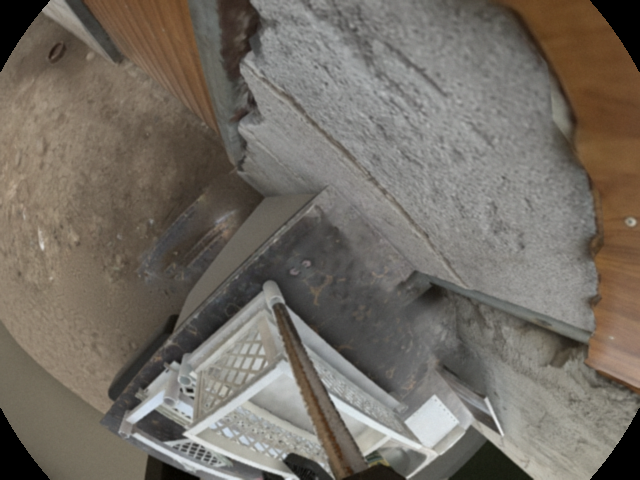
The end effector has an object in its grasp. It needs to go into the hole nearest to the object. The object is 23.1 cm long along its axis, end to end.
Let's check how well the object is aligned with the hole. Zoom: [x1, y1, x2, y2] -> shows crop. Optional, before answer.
[240, 260, 340, 360]
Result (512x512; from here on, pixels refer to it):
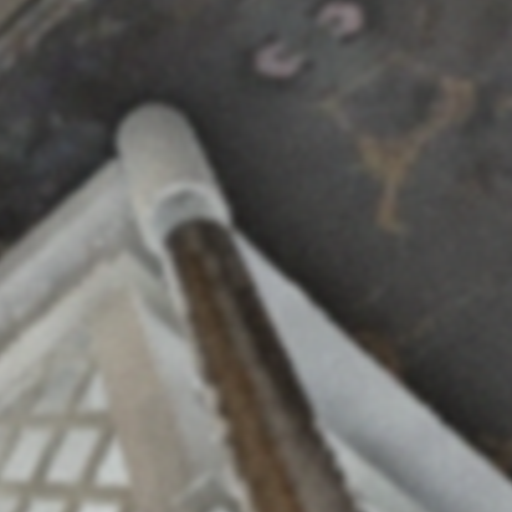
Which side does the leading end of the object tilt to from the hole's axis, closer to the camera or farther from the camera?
Farther
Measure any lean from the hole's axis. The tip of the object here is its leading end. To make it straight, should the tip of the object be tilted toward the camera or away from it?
The tip should be tilted 3° toward the camera.
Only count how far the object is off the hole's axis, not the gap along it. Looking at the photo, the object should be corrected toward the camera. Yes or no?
No
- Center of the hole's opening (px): (185, 222)
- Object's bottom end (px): (198, 252)
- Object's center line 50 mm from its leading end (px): (242, 366)
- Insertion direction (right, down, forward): [-0.32, -0.18, 0.93]
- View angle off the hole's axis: 26 degrees
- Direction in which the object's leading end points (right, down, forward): [-0.30, -0.13, 0.95]
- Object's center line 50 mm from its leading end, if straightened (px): (249, 378)
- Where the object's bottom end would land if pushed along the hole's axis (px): (177, 198)
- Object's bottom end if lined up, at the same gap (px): (207, 278)
